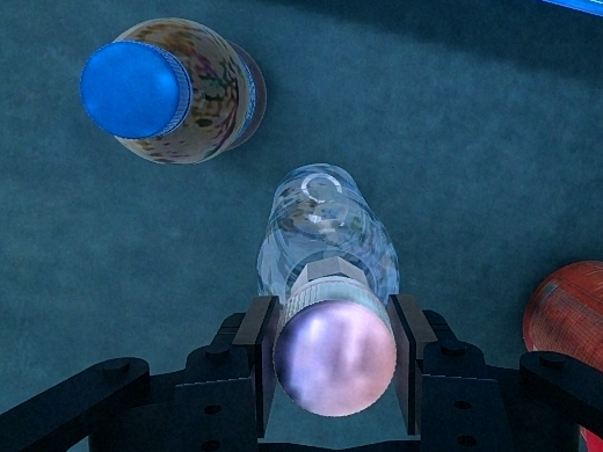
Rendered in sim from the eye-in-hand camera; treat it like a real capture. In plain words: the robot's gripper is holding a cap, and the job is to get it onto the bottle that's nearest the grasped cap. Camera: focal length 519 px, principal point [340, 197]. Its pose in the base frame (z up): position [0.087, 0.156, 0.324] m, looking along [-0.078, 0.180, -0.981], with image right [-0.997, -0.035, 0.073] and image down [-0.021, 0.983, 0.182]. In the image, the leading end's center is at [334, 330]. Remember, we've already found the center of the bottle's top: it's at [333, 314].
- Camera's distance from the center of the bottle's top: 16.3 cm
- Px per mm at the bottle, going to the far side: 3.1
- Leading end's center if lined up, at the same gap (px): [335, 327]
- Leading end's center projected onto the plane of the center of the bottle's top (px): [332, 316]
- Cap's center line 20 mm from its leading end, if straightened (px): [339, 365]
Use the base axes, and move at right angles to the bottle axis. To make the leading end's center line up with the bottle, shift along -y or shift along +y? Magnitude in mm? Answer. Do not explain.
-y, 1 mm
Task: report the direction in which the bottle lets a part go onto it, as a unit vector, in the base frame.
[0.00, 0.00, -1.00]
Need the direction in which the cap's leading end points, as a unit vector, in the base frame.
[-0.06, 0.08, -1.00]
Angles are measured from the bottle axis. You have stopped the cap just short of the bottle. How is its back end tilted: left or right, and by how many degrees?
Left, 2.4°
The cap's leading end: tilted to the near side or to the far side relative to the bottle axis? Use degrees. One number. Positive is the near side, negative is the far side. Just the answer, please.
-5.1
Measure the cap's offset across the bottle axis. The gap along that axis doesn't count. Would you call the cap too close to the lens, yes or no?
No
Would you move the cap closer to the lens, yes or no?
Yes
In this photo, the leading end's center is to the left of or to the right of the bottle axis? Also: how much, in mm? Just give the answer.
Left, 1 mm
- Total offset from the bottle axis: 1 mm
